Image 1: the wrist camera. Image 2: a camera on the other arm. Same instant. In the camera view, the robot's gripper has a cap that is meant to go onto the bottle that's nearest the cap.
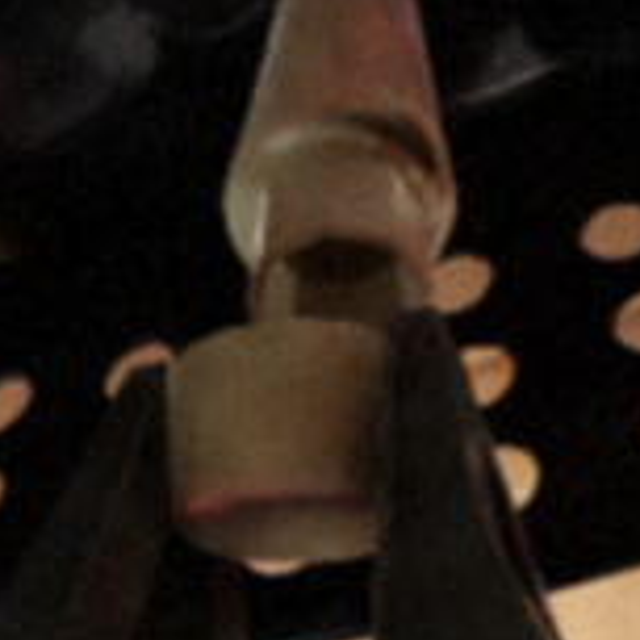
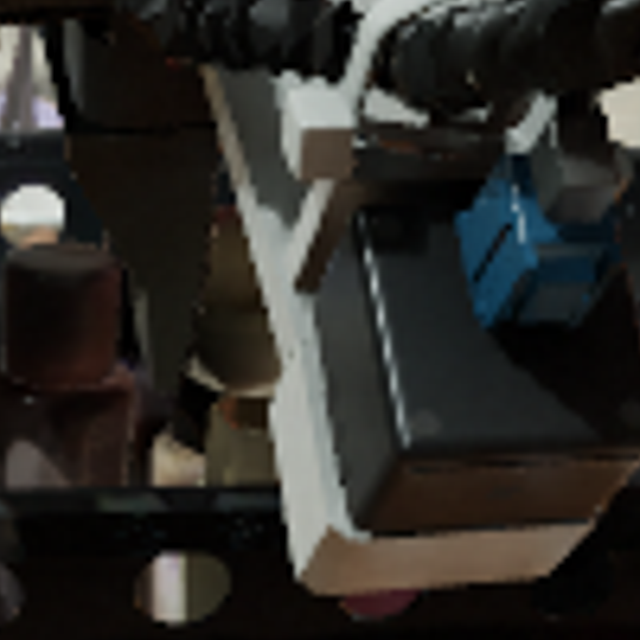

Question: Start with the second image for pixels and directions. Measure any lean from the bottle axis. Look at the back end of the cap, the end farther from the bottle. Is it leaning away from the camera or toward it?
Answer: Toward it
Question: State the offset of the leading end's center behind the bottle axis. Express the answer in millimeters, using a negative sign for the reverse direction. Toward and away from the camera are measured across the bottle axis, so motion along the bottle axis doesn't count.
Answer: 0
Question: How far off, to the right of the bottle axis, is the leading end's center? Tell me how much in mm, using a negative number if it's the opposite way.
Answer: -6
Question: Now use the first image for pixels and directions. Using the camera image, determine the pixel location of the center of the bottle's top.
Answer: [339, 301]
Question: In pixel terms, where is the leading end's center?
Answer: [289, 368]
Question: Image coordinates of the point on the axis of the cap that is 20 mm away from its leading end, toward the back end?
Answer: [298, 536]
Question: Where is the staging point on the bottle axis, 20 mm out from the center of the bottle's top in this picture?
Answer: [339, 411]
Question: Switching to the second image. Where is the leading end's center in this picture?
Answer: [251, 339]
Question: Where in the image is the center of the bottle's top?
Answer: [277, 411]
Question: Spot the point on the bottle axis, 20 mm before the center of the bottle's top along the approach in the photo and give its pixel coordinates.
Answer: [288, 303]
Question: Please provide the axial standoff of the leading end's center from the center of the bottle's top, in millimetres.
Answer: 13 mm
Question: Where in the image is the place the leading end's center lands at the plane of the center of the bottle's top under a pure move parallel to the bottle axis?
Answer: [244, 407]
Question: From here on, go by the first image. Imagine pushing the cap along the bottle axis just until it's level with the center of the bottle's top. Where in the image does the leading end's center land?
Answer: [293, 301]
